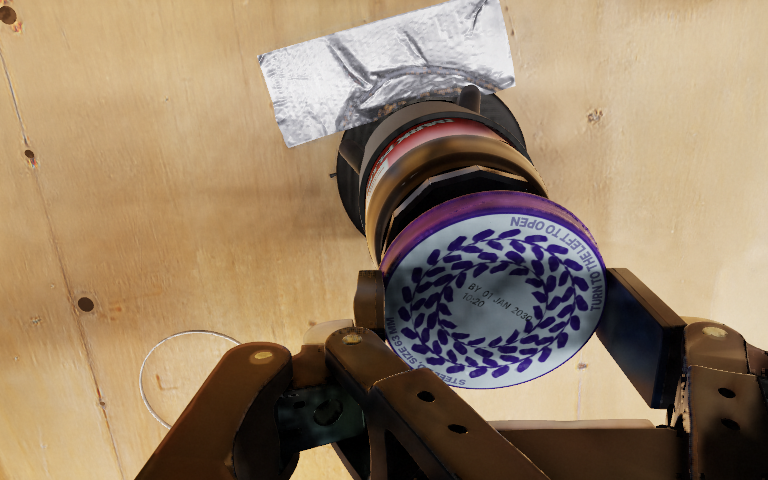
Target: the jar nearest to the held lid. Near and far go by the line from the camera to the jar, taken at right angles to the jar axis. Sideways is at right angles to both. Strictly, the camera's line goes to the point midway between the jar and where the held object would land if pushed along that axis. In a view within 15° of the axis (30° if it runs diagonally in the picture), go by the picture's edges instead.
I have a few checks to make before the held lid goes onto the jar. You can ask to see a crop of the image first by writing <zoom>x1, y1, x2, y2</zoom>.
<zoom>310, 10, 700, 400</zoom>
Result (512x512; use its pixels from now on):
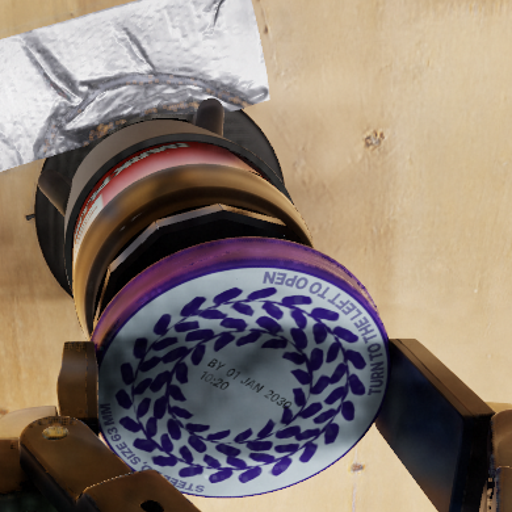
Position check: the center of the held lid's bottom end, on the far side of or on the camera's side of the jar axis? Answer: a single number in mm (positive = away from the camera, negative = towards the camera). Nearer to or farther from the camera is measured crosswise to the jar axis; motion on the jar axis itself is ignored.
2.4
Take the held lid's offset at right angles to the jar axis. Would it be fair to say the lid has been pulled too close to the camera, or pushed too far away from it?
pushed
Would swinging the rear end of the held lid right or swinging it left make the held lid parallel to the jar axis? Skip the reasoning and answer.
Right
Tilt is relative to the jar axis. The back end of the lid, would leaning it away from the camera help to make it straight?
No
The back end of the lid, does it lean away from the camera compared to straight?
Yes
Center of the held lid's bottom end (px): (232, 367)
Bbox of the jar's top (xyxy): [95, 211, 339, 438]
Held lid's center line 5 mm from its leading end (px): (236, 381)
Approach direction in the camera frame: [-0.01, -0.33, 0.94]
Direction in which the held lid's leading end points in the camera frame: [-0.02, -0.53, 0.85]
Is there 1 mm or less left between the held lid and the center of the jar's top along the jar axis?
No
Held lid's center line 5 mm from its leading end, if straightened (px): (237, 377)
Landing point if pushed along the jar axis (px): (220, 340)
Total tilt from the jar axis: 13 degrees
